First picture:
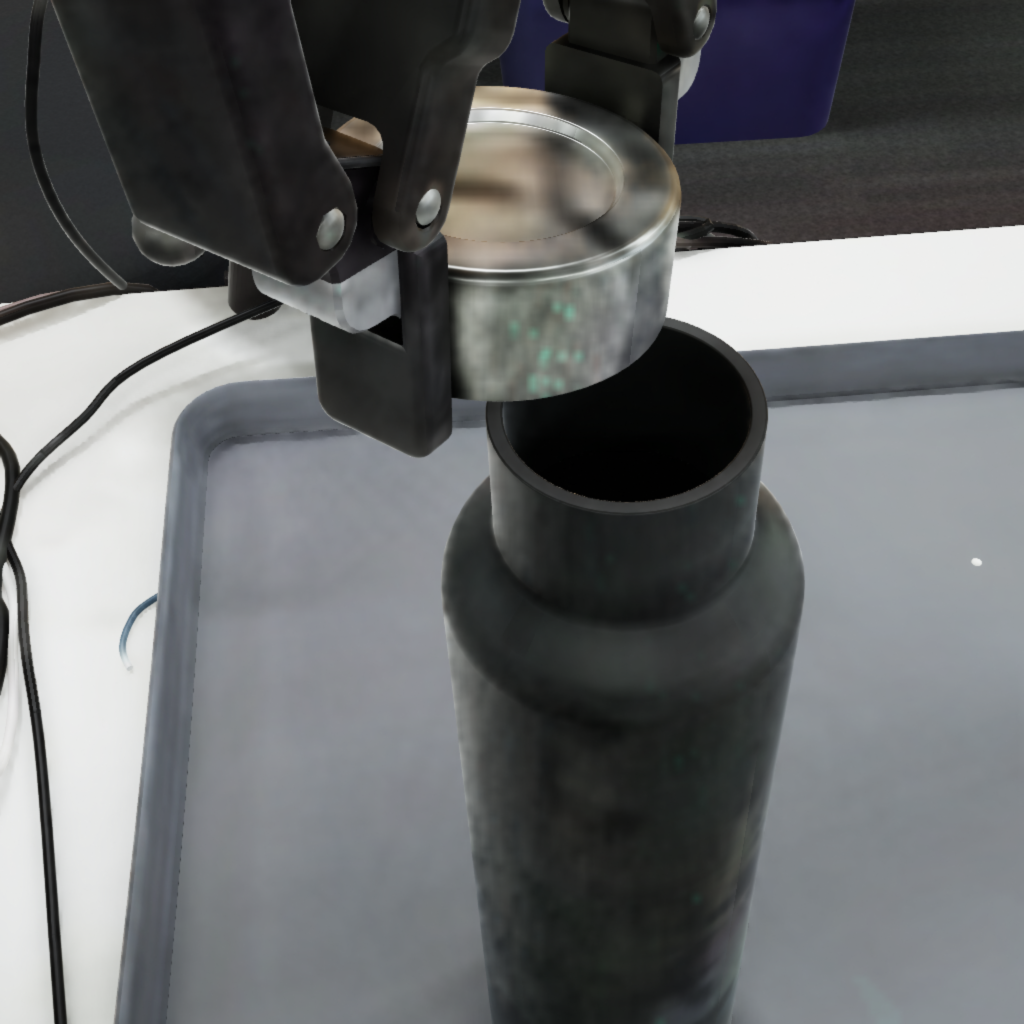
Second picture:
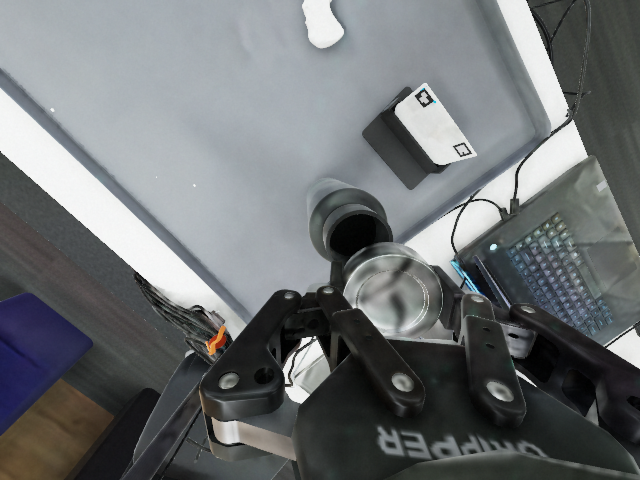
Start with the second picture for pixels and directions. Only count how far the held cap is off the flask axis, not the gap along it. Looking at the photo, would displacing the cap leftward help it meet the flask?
Yes
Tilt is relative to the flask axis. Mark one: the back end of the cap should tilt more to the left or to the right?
right
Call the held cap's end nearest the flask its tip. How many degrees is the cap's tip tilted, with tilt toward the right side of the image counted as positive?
8.2°
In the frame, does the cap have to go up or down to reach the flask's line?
It has to go up in the frame.
